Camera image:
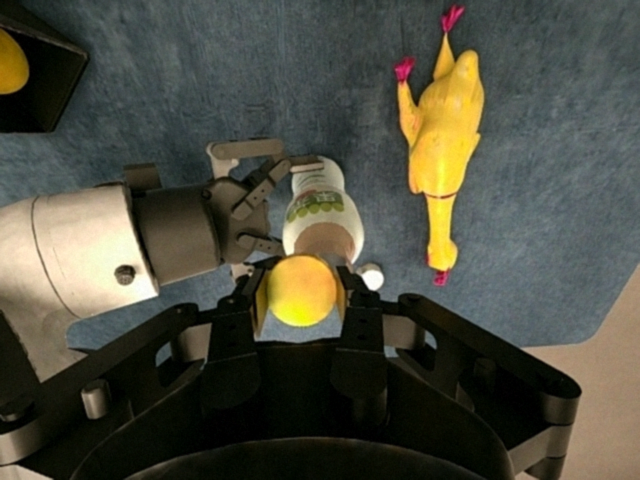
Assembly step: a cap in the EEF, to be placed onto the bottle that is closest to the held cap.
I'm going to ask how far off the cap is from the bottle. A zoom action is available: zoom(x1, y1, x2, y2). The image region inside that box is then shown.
zoom(210, 180, 380, 350)
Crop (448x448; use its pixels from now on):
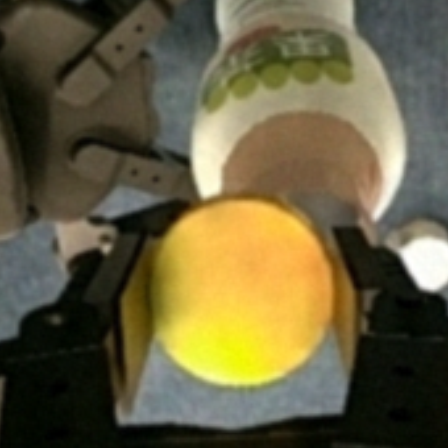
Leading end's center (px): [242, 276]
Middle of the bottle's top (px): [307, 246]
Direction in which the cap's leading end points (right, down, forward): [-0.05, -0.03, 1.00]
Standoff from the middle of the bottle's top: 9.7 mm
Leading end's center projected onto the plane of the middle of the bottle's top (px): [242, 251]
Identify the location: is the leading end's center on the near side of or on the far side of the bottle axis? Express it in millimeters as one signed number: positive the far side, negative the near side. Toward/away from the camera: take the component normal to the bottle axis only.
0.2
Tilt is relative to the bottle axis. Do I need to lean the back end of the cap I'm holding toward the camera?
No.
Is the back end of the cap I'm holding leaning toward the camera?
Yes.
